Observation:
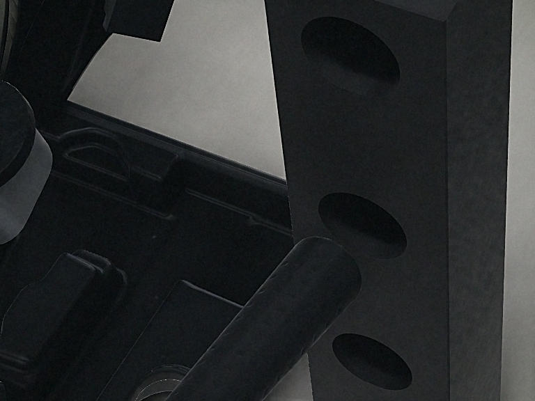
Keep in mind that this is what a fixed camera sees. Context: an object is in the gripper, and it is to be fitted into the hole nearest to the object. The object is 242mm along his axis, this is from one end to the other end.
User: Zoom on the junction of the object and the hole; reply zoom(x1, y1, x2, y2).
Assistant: zoom(140, 101, 440, 401)
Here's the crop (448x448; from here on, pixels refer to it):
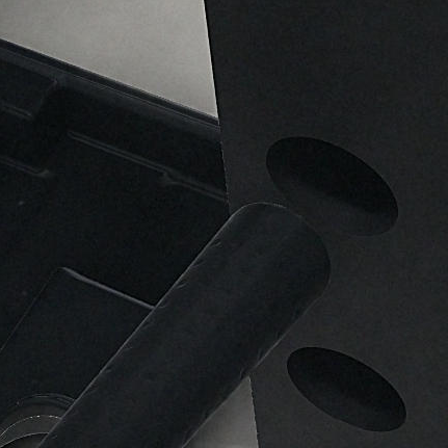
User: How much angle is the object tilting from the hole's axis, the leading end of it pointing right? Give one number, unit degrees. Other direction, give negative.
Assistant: +8
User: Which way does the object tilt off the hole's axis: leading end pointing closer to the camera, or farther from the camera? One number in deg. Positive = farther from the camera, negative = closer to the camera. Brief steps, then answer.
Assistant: If it were straight, the object would be seen about 60° from end-on
It's seen about 48° from end-on
Its back end leans 60 - 48 = 12° closer to the camera, so its leading end points farther from the camera
So: +12
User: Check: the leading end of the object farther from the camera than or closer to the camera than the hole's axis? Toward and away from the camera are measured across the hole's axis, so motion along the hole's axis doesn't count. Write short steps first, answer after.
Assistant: Leading end at [283, 247], hole at [331, 187]
Gap along the axis ≈ 13.1 mm
Pushed straight in, it lands at [313, 196]
Its miss has a component of 17.3 px farther from the camera
Scale that way ≈ 2.73 px/mm
Offset = 17.3 / 2.73 = 6.3 mm
So: farther
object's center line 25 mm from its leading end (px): [216, 324]
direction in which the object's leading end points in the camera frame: [0.51, -0.53, 0.67]
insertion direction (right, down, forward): [0.46, -0.73, 0.51]
